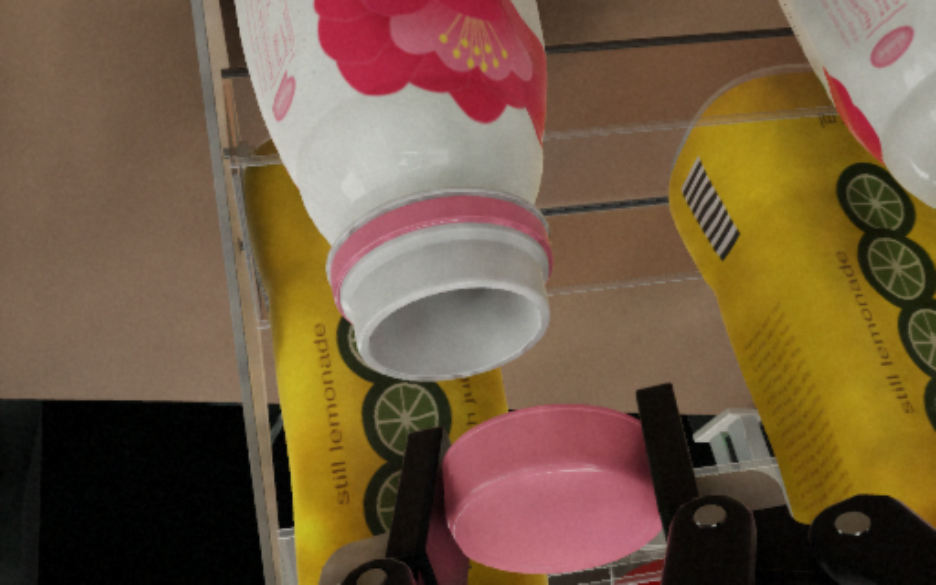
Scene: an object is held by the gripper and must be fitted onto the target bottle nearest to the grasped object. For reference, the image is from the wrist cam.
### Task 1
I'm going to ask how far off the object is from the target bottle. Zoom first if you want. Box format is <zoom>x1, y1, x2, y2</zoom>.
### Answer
<zoom>230, 25, 790, 585</zoom>
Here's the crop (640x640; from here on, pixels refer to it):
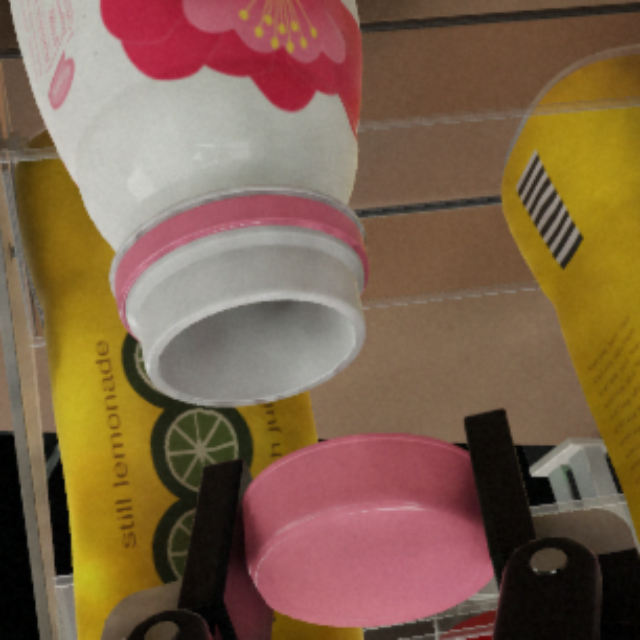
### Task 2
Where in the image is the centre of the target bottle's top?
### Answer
(257, 355)
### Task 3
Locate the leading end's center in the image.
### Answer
(366, 503)
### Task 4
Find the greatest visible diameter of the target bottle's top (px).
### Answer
225 px
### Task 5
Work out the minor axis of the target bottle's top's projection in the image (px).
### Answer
108 px
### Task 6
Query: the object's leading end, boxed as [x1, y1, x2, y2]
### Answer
[240, 432, 492, 564]
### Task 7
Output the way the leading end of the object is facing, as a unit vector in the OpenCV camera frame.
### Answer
[-0.06, -0.76, 0.65]
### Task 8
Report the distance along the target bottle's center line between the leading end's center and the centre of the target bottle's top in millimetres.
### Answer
20 mm
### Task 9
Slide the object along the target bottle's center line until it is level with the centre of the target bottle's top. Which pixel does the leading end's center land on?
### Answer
(340, 395)
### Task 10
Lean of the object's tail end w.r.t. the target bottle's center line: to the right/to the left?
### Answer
Left
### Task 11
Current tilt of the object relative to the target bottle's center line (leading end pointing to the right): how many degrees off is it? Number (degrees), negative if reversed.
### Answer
6
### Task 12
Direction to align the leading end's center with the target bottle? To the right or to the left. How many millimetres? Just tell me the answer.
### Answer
Left, 12 mm
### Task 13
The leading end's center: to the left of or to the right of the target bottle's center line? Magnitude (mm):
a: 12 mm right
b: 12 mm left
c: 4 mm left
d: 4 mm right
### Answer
a
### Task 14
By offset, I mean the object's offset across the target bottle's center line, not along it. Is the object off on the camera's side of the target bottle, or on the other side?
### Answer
the other side
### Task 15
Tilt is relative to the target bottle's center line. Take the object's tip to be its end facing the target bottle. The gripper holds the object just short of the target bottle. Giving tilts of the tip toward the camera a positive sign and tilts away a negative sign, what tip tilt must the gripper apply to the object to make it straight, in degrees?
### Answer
+10°
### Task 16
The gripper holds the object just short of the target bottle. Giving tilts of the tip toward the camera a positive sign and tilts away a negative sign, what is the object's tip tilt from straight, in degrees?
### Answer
-10°
